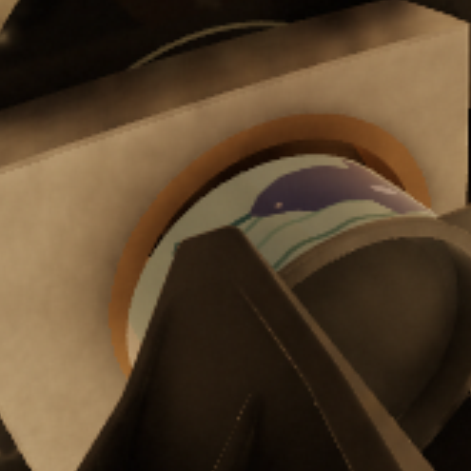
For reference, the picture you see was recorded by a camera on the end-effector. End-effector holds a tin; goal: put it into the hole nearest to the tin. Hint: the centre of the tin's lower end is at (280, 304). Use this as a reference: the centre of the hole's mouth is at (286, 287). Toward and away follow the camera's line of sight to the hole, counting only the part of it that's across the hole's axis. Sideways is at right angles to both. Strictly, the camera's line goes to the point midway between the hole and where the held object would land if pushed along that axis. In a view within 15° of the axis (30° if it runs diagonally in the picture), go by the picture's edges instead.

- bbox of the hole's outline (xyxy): [135, 139, 414, 408]
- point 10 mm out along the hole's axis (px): (309, 312)
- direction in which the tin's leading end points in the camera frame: [-0.47, -0.42, 0.78]
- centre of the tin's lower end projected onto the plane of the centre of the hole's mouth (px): (262, 283)
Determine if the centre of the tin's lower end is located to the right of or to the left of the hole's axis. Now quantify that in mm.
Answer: 3 mm left
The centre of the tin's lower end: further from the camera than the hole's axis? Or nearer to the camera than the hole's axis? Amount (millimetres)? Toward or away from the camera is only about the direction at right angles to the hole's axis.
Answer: 6 mm nearer
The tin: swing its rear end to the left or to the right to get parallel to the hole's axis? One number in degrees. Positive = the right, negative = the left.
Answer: -1
